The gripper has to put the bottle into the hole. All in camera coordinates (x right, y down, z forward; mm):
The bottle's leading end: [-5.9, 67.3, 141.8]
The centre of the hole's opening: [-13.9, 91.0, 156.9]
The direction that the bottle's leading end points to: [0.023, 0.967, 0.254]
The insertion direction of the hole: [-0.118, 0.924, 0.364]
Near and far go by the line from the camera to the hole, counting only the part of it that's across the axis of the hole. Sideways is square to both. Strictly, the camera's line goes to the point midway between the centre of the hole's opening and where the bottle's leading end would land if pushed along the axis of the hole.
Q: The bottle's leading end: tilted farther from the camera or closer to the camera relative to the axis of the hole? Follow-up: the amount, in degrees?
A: closer, 6°

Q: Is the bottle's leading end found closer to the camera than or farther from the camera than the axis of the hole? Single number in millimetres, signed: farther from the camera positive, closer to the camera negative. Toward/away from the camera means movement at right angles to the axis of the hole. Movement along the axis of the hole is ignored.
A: -5.1

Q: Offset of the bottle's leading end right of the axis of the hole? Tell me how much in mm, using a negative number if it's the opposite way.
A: 5.0

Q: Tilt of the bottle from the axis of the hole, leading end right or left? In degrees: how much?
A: right, 8°
